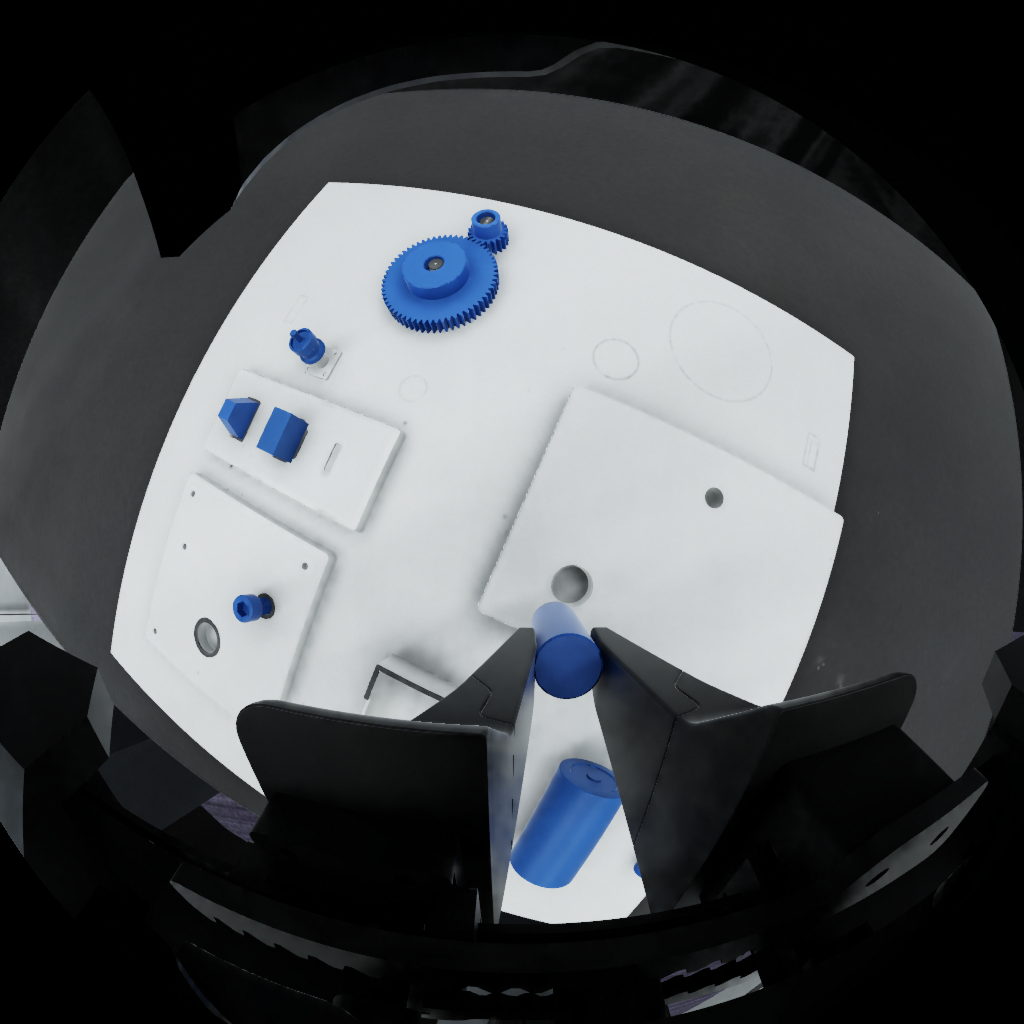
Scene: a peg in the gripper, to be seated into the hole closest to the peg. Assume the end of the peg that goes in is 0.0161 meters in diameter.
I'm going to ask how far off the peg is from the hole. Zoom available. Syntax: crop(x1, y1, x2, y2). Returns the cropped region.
crop(470, 530, 620, 680)
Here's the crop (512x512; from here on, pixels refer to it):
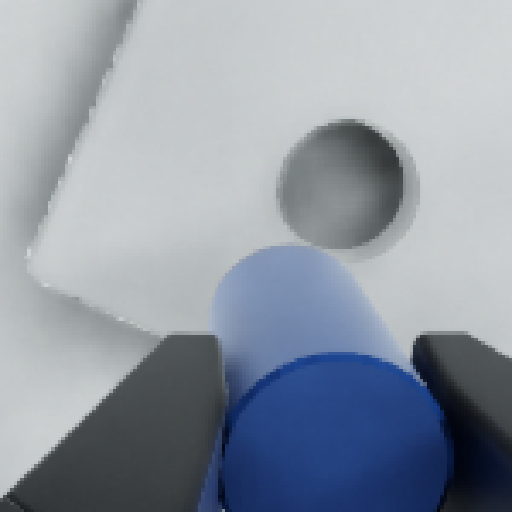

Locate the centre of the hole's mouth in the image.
[348, 191]

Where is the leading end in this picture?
[287, 320]

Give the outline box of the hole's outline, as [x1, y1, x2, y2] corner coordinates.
[277, 120, 418, 261]

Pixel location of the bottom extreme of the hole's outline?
[348, 262]

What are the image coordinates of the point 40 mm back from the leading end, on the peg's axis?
[328, 428]

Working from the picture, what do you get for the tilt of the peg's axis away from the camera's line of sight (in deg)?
12 degrees

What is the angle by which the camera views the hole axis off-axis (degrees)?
6 degrees

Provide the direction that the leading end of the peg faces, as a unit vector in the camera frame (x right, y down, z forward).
[0.03, 0.07, 1.00]

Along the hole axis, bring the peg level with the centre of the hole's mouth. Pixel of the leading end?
[277, 289]

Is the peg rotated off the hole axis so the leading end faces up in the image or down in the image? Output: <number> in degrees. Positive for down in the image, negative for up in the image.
-3

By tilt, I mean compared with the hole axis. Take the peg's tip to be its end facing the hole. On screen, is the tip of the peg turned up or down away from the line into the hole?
up

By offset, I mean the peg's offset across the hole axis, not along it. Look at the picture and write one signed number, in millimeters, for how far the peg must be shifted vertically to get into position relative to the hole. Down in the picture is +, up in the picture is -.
-11.5 mm

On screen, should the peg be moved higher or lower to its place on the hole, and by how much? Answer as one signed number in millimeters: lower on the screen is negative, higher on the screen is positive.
+11.5 mm
